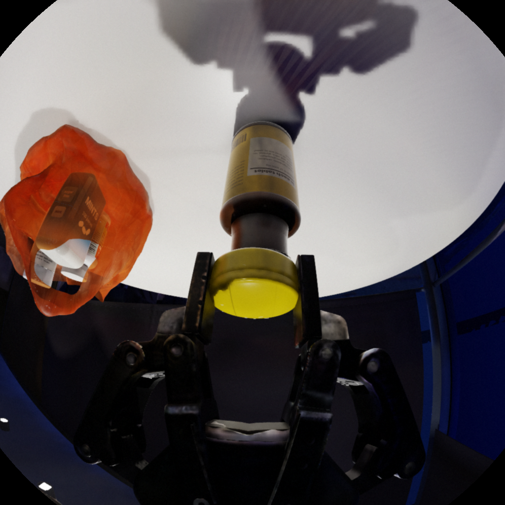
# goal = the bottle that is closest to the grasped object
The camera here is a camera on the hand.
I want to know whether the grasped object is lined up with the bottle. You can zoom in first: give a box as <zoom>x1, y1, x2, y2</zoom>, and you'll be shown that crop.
<zoom>150, 170, 310, 330</zoom>
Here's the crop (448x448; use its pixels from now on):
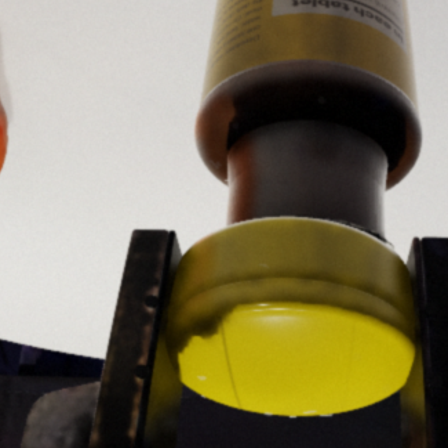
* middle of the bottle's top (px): (304, 260)
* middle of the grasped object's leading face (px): (293, 293)
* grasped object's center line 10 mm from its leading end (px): (290, 346)
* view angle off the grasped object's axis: 57°
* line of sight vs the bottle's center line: 67°
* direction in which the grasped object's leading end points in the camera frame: [0.04, -0.78, 0.62]
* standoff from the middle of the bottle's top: 12.8 mm
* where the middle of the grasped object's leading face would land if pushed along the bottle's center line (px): (295, 224)
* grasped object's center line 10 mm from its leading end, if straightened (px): (290, 351)

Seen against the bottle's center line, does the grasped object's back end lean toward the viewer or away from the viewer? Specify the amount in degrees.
13° toward

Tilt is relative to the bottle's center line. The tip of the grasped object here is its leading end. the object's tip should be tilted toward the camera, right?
yes

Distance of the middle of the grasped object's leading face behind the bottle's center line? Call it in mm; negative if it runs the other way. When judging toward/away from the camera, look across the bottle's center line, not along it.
-16.1

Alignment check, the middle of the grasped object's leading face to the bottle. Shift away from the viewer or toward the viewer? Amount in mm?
16.1 mm away
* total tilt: 13°
